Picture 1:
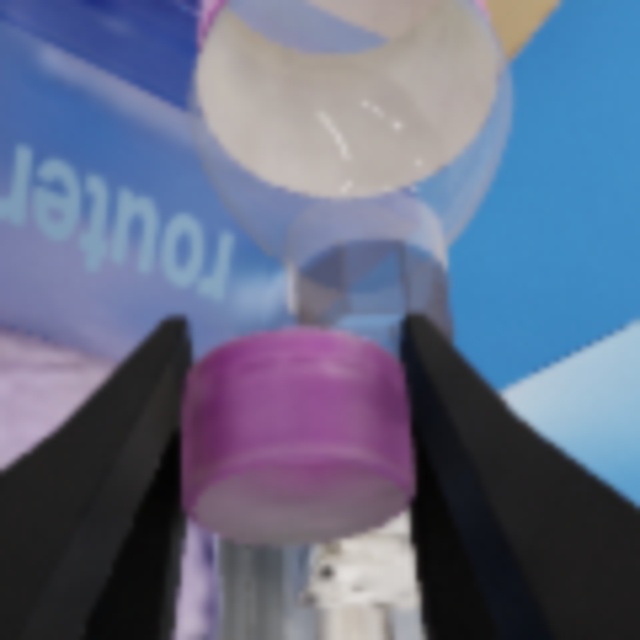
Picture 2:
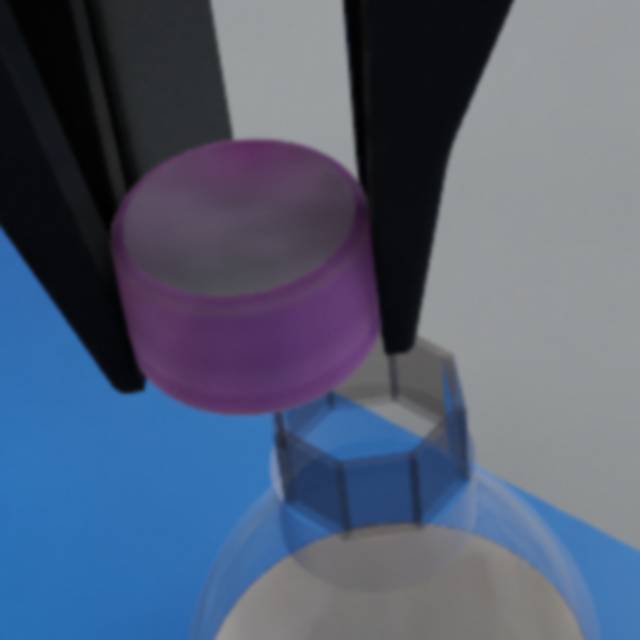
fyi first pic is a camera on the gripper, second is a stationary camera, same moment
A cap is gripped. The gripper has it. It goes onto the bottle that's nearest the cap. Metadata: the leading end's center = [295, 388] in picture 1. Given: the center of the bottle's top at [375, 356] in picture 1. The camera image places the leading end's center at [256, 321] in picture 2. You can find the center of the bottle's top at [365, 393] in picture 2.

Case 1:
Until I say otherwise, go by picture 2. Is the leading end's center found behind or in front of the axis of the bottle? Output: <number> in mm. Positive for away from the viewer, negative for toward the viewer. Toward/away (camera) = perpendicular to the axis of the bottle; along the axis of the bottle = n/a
6.0

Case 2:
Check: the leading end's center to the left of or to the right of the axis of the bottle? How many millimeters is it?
11.8 mm left
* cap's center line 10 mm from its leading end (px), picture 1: [298, 455]
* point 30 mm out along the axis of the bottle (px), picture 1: [395, 553]
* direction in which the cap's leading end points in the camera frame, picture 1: [-0.07, -0.79, 0.61]
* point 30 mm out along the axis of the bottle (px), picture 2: [345, 198]
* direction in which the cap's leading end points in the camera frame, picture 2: [0.07, 0.71, 0.70]
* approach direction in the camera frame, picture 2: [0.08, 0.73, 0.68]
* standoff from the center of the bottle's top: 8.6 mm
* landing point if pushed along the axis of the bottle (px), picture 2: [265, 371]
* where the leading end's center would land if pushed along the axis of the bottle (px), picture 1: [294, 336]
